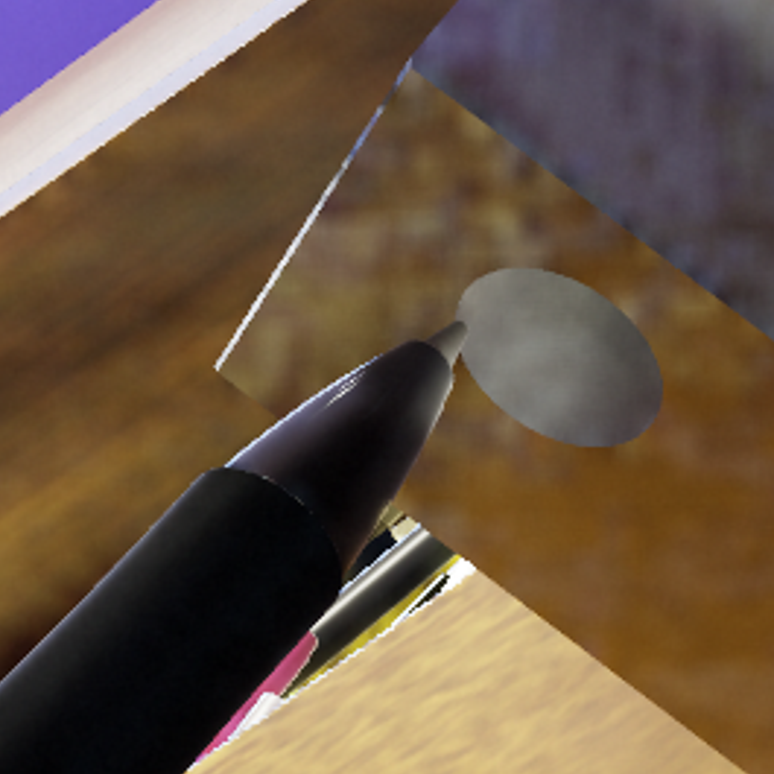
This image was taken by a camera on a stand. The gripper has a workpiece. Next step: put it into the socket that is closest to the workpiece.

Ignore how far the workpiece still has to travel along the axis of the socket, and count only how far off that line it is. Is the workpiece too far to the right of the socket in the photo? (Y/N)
N
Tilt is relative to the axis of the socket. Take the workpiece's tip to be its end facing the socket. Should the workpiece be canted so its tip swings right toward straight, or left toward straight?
Left
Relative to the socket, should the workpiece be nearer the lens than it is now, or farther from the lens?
Nearer
